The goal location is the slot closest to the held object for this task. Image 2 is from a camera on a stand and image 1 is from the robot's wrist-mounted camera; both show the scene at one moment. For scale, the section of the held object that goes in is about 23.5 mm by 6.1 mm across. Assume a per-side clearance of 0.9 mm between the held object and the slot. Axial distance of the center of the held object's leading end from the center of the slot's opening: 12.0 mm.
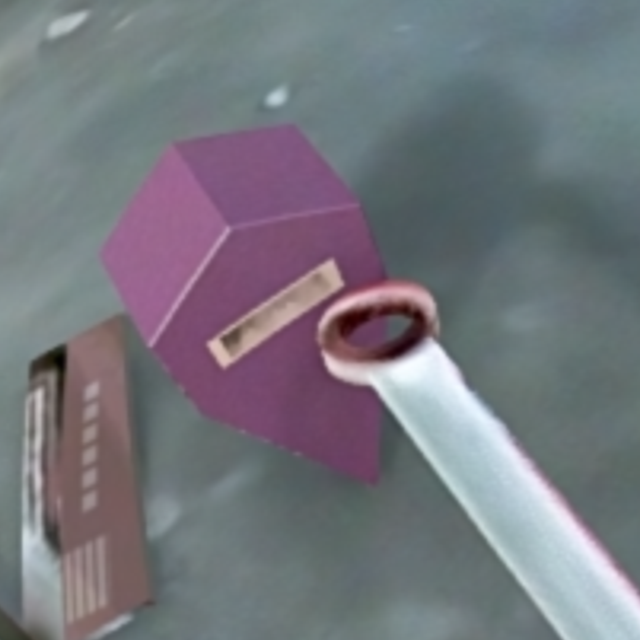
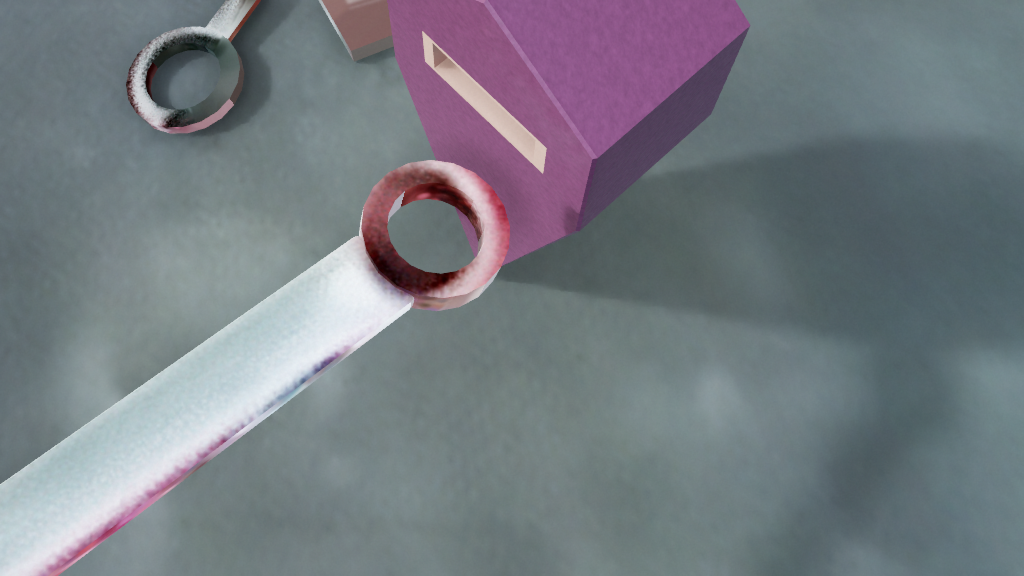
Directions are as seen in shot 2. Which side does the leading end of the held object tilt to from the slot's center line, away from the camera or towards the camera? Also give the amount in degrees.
Away, 8°

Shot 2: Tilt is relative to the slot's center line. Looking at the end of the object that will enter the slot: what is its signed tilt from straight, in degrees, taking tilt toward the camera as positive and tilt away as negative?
-8°

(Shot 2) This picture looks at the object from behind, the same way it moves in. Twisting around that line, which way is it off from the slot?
Clockwise.

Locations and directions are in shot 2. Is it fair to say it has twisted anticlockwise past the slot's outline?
No

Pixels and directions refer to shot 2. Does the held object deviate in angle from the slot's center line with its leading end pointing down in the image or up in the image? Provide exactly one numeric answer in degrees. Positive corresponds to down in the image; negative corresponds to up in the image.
+4

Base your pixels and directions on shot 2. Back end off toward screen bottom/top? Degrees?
Toward screen top, 4°

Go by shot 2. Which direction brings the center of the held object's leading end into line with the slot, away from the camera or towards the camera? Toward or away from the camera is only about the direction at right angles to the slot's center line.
Away
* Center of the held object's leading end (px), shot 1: (355, 301)
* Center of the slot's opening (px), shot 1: (276, 313)
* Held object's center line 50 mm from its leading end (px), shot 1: (469, 444)
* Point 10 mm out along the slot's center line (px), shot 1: (295, 341)
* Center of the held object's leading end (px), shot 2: (487, 195)
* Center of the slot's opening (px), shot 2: (483, 102)
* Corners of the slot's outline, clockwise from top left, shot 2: (432, 42), (535, 140), (533, 162), (434, 68)
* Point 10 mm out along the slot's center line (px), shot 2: (439, 138)
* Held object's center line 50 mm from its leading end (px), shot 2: (233, 382)
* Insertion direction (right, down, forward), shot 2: [0.72, -0.64, 0.25]
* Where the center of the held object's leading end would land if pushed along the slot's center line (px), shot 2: (540, 150)
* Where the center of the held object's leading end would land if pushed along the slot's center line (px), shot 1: (330, 268)
